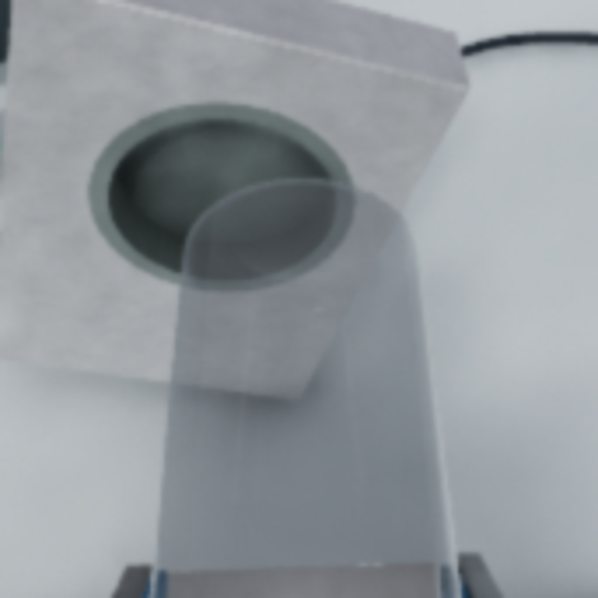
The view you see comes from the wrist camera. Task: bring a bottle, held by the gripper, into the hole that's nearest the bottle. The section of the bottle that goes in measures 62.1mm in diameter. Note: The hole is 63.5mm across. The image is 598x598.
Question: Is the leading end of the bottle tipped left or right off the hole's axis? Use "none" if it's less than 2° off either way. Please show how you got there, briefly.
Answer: Leading end at [300, 244]
50 mm back along its center line: [303, 415]
If it were straight, that would be at [306, 404]
The difference has a component of 2.2 px left
At about 4.3 px/mm, that's 2.2 / 4.3 = 0.5 mm
Its tail end leans asin(0.5 / 50) = 1° that way, so its leading end points right
=> none

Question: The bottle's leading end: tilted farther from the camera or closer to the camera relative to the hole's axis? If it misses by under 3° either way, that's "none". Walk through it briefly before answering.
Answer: Leading end at [300, 244]
50 mm back along its center line: [303, 415]
If it were straight, that would be at [306, 404]
The difference has a component of 11.9 px farther from the camera
At about 2.29 px/mm, that's 11.9 / 2.29 = 5.2 mm
Its tail end leans asin(5.2 / 50) = 6° that way, so its leading end points closer to the camera
=> closer

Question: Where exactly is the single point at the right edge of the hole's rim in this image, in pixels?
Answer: [336, 209]

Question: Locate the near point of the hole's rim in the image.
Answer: [220, 119]

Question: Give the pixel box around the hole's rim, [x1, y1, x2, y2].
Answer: [108, 119, 335, 280]

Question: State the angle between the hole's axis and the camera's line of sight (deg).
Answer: 45

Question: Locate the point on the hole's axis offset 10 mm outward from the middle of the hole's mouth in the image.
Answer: [222, 234]

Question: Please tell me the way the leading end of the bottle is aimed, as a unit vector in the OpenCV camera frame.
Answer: [-0.02, -0.80, 0.61]

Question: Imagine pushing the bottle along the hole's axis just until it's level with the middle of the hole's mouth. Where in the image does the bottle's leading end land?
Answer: [299, 208]

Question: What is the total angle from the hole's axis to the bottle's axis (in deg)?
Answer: 6
